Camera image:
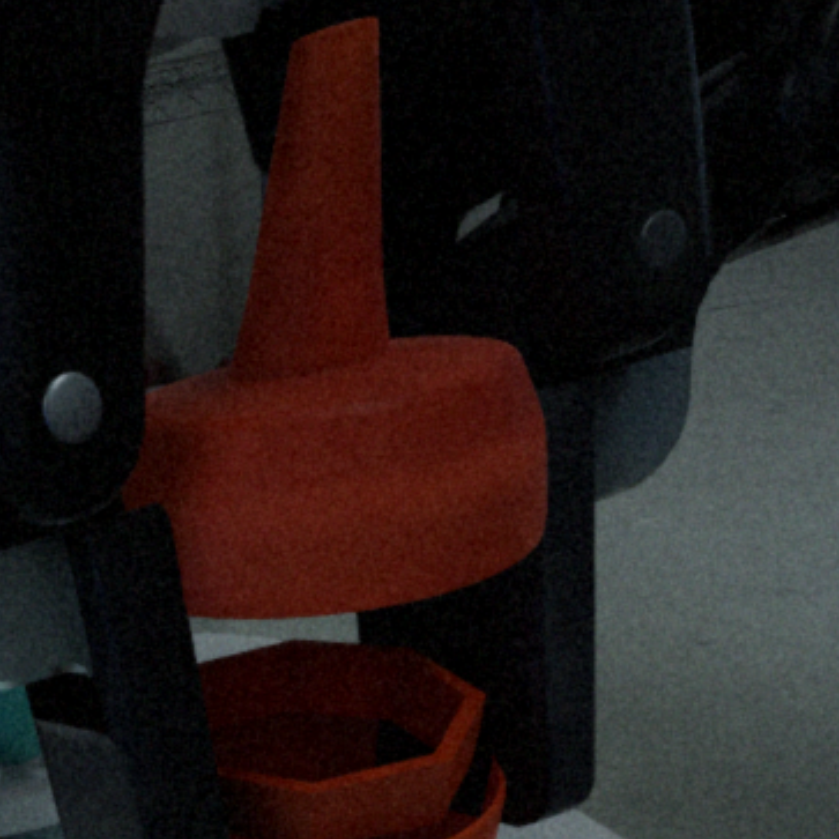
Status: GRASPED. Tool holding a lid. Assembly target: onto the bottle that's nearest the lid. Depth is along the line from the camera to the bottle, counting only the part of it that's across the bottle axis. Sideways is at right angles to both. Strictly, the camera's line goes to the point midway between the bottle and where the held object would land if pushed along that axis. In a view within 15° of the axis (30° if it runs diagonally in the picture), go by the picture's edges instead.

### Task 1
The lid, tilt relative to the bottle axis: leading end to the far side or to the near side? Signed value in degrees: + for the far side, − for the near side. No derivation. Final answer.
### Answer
0

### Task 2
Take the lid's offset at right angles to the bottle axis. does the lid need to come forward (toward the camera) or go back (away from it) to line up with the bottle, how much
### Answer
forward, 2.1 mm

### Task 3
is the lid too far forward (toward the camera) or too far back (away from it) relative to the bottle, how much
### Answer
too far back, 2.1 mm

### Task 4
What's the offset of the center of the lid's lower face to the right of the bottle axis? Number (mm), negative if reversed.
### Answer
-1.6
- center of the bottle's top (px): (303, 705)
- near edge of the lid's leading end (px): (286, 629)
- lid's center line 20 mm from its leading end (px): (311, 265)
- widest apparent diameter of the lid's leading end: 456 px
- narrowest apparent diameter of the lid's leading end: 142 px
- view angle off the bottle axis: 61 degrees
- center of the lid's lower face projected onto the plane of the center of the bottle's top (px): (285, 695)
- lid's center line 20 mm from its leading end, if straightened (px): (306, 266)
